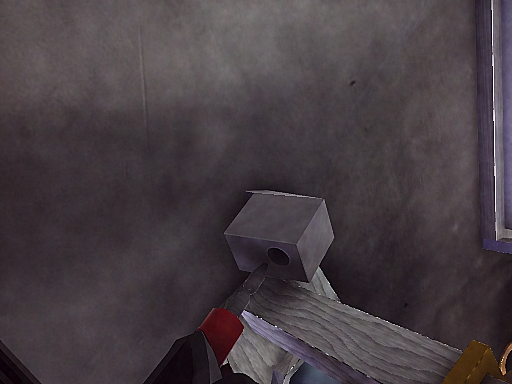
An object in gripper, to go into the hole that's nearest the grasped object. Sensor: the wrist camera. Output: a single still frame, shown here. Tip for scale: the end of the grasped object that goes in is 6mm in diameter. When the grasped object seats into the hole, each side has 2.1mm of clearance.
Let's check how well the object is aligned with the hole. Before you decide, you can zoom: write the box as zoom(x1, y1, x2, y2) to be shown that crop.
zoom(220, 220, 320, 320)
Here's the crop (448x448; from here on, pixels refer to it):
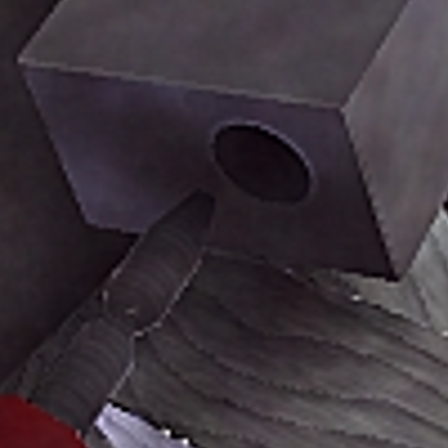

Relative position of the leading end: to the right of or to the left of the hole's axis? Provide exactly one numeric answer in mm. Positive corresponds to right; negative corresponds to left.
-3

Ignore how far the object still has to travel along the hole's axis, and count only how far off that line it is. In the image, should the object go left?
No

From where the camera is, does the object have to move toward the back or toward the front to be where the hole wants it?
front

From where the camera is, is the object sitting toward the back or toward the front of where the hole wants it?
back
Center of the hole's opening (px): x=261, y=164
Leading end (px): x=205, y=198
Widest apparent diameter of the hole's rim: 110 px
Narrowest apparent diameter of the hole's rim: 63 px
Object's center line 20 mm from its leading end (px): x=103, y=348
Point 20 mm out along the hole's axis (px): x=162, y=322
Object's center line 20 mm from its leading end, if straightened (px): x=105, y=354
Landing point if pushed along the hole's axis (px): x=211, y=188
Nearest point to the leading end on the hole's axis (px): x=255, y=174
